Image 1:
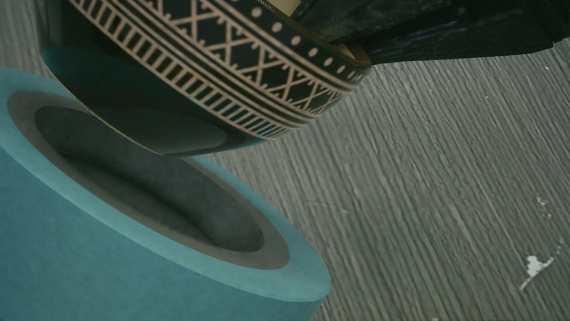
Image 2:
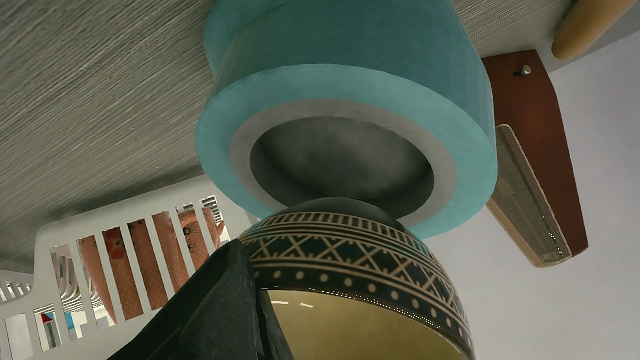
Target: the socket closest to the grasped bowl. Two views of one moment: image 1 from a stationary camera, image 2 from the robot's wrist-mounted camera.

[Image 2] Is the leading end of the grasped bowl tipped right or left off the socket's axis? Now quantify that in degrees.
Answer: right, 1°

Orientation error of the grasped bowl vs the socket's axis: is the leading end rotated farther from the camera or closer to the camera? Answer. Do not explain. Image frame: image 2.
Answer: farther

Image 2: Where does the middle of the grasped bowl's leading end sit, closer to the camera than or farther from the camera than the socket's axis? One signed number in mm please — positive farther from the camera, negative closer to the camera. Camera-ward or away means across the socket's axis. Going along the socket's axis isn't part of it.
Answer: 23
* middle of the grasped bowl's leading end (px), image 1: x=109, y=103
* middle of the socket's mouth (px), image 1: x=151, y=177
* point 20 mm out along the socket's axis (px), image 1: x=183, y=123
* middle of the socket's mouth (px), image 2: x=339, y=178
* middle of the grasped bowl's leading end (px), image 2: x=344, y=232
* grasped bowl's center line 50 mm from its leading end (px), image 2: x=327, y=333
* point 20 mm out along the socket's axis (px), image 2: x=333, y=217
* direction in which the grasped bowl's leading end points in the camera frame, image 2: [0.17, -0.74, 0.65]
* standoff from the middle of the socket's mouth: 15 mm
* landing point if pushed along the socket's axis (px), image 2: x=348, y=206
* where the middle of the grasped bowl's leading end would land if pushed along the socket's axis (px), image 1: x=85, y=143
